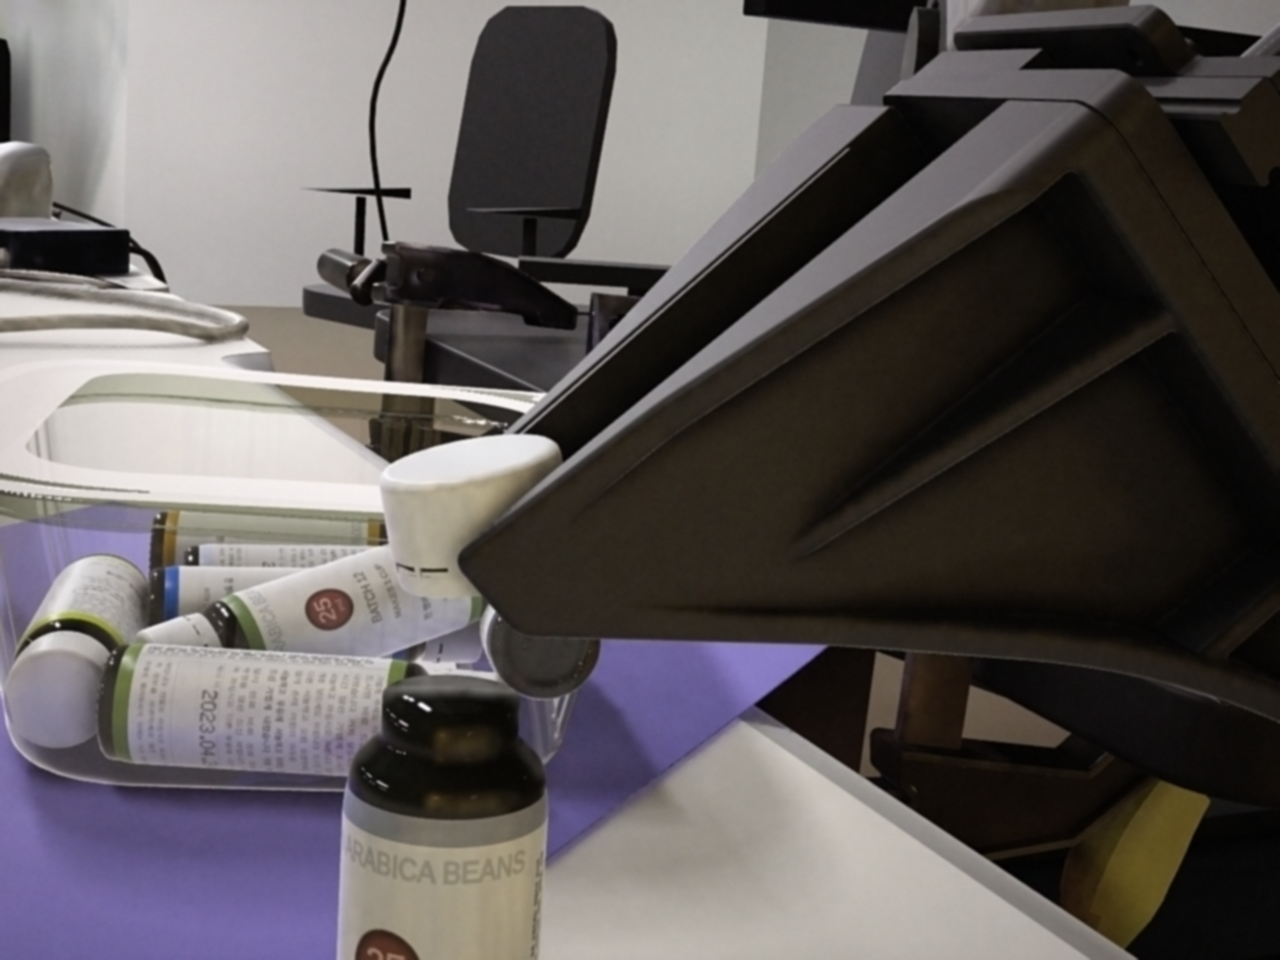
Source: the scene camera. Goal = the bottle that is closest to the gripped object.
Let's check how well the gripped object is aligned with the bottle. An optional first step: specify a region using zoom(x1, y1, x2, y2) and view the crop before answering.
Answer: zoom(260, 350, 680, 770)
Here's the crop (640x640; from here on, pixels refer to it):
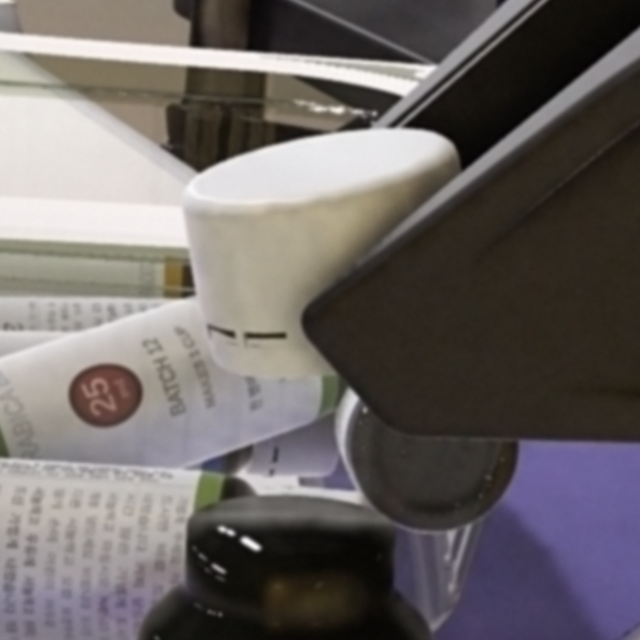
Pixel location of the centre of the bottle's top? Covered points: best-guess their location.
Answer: (292, 526)
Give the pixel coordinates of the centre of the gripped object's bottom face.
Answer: (348, 332)
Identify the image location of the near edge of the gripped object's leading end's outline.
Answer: (348, 373)
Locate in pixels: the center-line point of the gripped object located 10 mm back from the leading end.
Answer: (324, 207)
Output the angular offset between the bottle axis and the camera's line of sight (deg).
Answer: 72°
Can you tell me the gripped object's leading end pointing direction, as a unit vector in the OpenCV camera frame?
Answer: [0.15, 0.96, 0.25]
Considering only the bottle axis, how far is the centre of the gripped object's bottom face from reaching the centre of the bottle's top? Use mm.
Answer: 15 mm
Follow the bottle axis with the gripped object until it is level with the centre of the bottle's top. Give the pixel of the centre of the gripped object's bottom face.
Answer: (338, 513)
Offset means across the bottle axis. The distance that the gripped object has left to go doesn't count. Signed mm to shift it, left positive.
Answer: 3 mm
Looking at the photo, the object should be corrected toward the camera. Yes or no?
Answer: Yes
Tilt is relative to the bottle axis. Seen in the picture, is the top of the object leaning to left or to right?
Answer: left
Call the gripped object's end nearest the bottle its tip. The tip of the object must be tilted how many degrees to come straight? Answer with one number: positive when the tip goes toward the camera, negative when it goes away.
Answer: +3°
